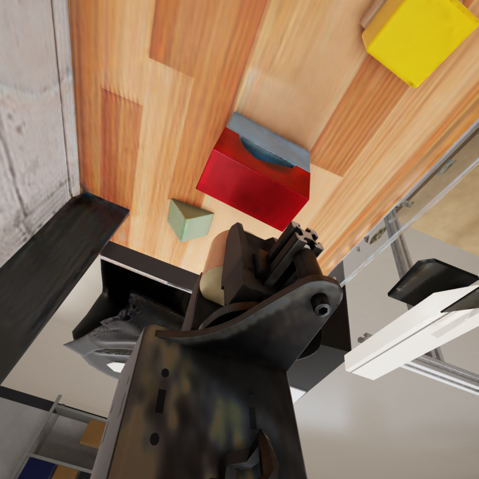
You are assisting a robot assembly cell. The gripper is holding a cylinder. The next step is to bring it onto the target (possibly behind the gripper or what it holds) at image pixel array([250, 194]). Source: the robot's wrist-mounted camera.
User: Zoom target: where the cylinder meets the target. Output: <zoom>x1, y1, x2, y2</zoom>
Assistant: <zoom>140, 120, 330, 310</zoom>
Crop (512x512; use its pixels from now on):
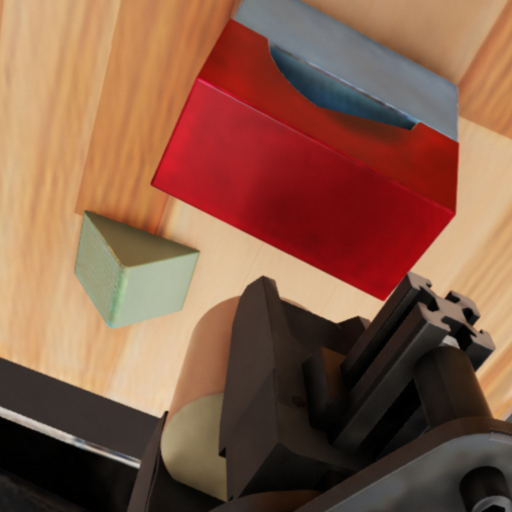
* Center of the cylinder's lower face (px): (262, 353)
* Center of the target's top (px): (298, 201)
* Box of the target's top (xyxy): [148, 78, 458, 303]
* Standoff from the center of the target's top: 30.6 mm
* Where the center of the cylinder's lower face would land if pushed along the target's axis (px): (287, 258)
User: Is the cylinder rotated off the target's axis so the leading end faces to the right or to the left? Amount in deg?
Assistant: Left, 3°
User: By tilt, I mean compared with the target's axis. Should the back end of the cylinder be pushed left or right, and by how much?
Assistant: Left, 3°
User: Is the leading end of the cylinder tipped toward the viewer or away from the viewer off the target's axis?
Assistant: Away
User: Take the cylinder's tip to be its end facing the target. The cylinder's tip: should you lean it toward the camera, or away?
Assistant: toward
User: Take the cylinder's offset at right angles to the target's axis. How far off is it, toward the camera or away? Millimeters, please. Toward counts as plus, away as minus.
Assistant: -16.0 mm
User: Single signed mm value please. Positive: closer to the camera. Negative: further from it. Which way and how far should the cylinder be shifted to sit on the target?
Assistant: 16.0
